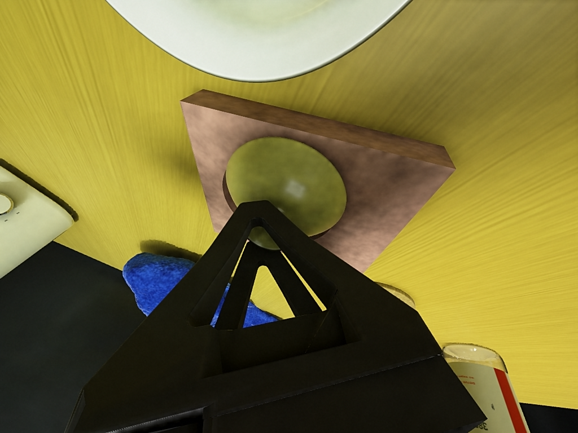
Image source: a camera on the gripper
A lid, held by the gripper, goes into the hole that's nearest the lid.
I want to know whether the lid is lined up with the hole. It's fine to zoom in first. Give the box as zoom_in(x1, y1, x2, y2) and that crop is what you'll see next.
zoom_in(170, 0, 470, 300)
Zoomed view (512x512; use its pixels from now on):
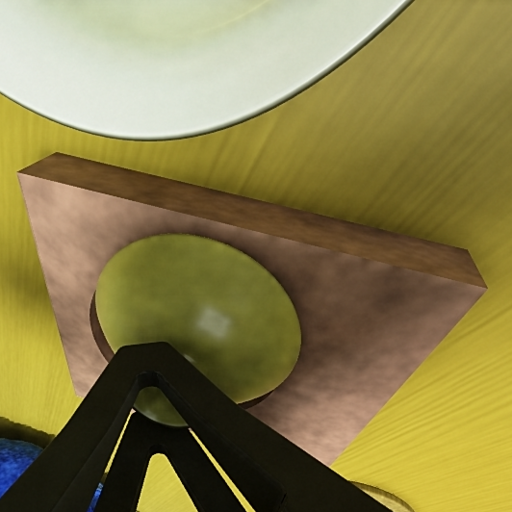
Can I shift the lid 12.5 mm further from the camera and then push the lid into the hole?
Yes. It's already straight, so go ahead.
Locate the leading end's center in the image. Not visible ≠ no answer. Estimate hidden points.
(194, 333)
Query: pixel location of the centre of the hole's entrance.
(182, 351)
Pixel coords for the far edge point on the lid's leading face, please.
(168, 388)
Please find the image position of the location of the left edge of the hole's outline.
(89, 309)
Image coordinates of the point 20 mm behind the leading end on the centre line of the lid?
(176, 372)
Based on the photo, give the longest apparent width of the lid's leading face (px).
213
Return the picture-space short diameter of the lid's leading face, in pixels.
156
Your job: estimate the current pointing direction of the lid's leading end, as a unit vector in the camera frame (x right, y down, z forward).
[0.27, -0.71, 0.65]
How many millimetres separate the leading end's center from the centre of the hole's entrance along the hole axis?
1.1 mm
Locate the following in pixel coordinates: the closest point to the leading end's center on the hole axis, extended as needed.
(182, 353)
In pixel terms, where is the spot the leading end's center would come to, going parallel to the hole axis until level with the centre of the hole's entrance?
(194, 331)
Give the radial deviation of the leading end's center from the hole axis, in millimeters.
12.6
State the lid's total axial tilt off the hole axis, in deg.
1
